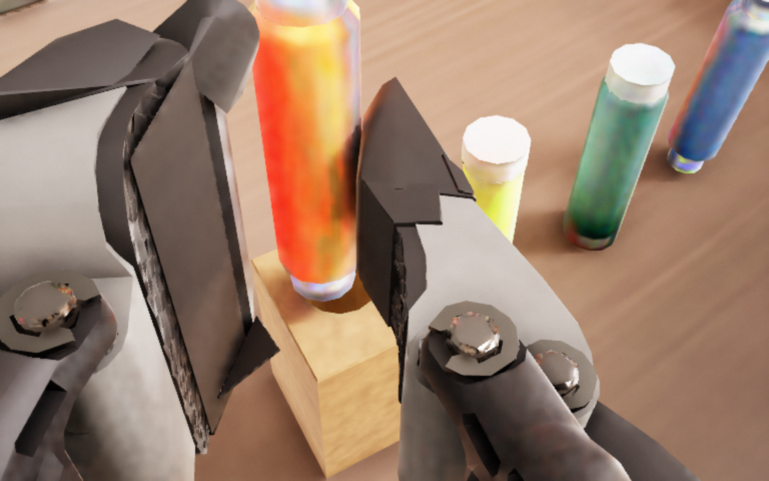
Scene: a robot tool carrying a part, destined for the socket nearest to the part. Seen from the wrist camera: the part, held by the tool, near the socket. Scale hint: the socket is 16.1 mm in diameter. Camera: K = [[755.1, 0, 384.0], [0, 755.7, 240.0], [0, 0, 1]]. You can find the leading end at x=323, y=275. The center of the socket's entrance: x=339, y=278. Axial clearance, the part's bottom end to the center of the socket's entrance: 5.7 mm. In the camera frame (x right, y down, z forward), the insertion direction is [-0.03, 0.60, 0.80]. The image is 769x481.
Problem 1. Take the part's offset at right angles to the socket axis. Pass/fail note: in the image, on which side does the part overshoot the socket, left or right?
Left

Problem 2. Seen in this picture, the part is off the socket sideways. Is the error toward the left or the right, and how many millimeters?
Toward the left, 3.1 mm

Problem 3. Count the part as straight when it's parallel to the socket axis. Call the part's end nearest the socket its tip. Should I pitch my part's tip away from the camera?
Yes.

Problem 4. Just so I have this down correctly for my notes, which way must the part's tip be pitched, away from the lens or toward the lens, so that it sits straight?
Away

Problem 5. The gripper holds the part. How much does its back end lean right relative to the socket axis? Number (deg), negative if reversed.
0

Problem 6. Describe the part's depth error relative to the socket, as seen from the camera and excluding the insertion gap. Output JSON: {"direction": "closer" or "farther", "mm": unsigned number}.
{"direction": "closer", "mm": 3.1}

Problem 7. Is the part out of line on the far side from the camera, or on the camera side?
On the camera side, 3.1 mm.

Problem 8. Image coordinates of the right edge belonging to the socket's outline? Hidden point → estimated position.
x=380, y=276

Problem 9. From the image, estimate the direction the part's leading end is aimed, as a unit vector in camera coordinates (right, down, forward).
[-0.01, 0.67, 0.74]

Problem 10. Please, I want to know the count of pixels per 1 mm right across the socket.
5.1

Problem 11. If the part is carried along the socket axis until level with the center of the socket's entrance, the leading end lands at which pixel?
x=324, y=292
